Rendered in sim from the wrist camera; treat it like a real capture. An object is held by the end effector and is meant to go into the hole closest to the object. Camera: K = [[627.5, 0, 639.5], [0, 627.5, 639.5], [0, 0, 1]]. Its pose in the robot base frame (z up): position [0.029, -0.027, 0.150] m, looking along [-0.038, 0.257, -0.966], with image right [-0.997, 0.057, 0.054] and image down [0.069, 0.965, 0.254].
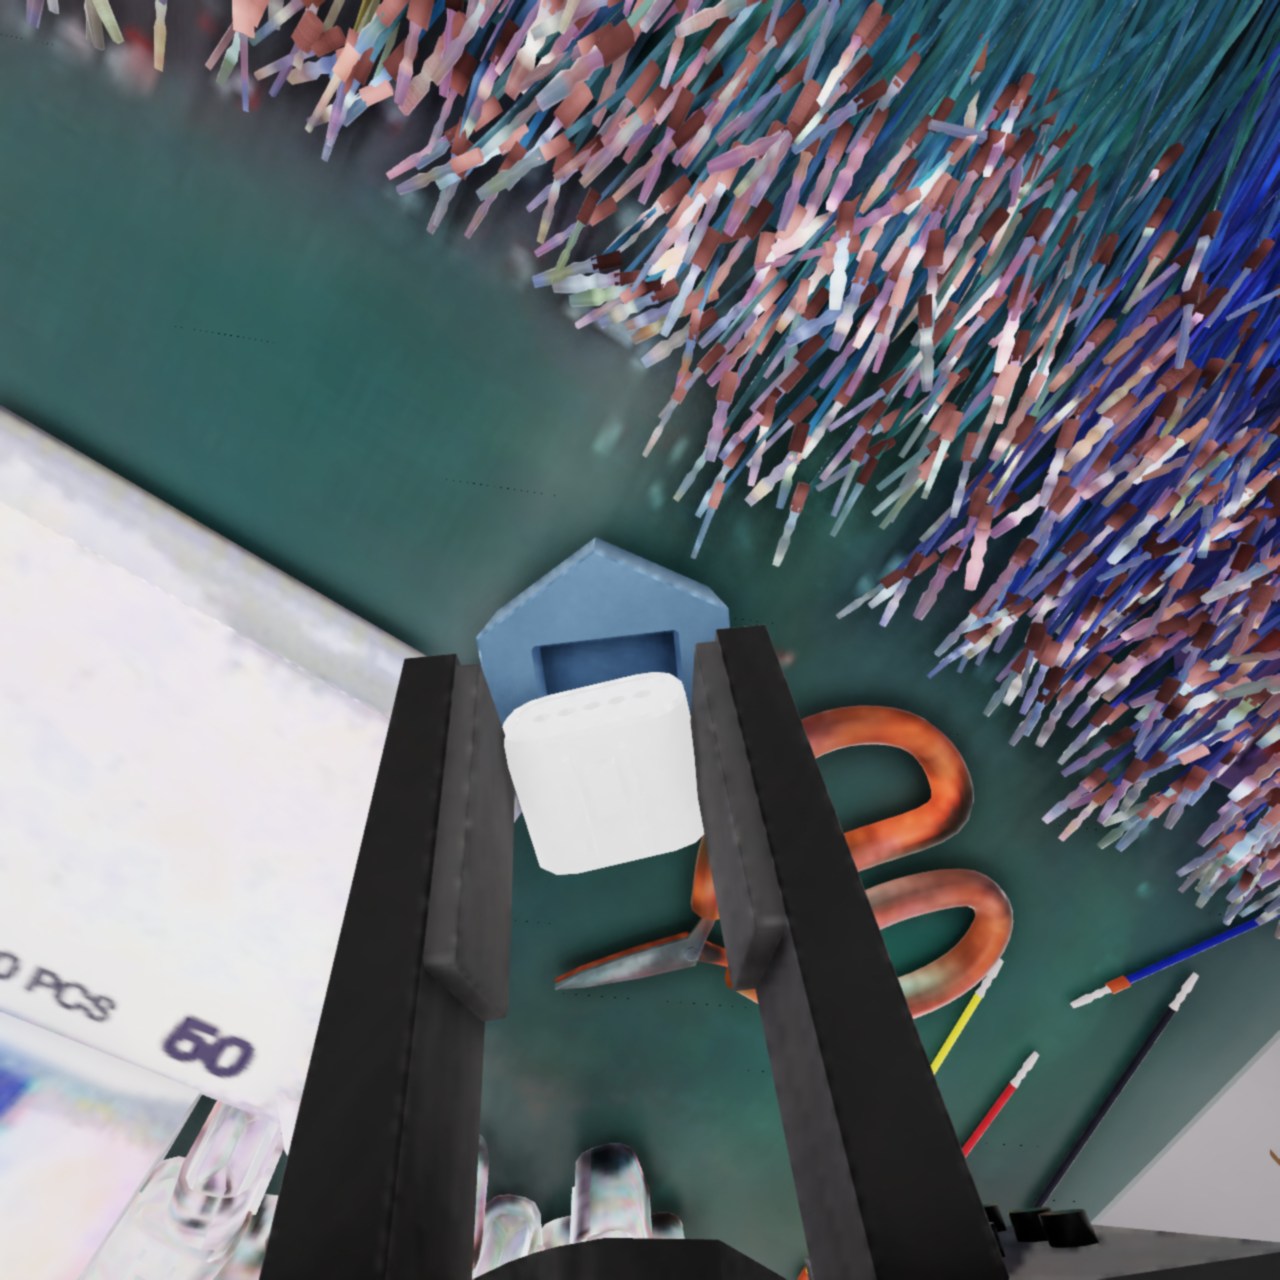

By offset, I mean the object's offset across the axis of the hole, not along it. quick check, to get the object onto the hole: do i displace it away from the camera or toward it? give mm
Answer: toward the camera, 2.3 mm

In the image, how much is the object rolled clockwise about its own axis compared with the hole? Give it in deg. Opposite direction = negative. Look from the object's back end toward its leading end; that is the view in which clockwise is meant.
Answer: -7

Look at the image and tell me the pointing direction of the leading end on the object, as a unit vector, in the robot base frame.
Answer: [0.00, -0.02, -1.00]

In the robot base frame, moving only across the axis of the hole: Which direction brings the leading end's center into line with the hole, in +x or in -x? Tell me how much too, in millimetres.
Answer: -x, 1.0 mm

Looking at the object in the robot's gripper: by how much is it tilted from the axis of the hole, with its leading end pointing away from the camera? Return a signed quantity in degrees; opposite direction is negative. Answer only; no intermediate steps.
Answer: -1

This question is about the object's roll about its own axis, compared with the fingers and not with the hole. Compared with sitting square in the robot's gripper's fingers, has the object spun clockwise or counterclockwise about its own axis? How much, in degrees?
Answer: counterclockwise, 8°

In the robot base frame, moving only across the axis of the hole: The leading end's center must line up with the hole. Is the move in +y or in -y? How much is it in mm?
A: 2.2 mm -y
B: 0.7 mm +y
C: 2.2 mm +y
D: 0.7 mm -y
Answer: A

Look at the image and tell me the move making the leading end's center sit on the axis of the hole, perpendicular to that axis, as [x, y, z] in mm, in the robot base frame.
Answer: [-1.0, -2.2, 0.0]
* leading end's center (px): (607, 742)
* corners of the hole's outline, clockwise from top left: (530, 646), (678, 629), (688, 736), (547, 753)
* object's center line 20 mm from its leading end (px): (608, 801)
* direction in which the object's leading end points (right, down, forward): [-0.06, -0.27, 0.96]
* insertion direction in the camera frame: [-0.05, -0.25, 0.97]
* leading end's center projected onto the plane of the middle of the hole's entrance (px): (607, 702)
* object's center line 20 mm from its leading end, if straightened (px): (608, 798)
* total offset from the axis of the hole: 2.4 mm
